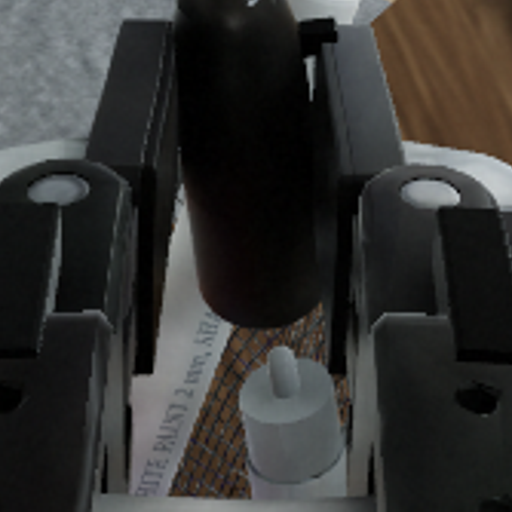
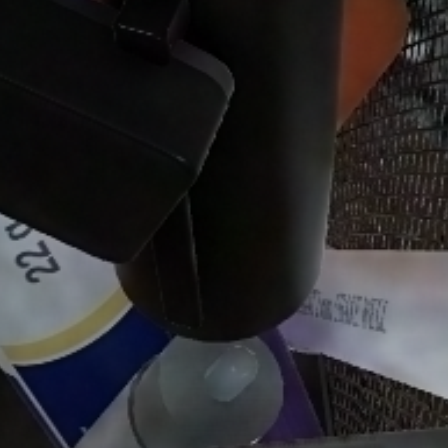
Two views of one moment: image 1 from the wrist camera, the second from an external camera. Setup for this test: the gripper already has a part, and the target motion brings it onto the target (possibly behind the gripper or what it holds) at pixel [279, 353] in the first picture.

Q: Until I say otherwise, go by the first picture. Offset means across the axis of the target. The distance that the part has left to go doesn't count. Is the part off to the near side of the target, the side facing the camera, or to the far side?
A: near
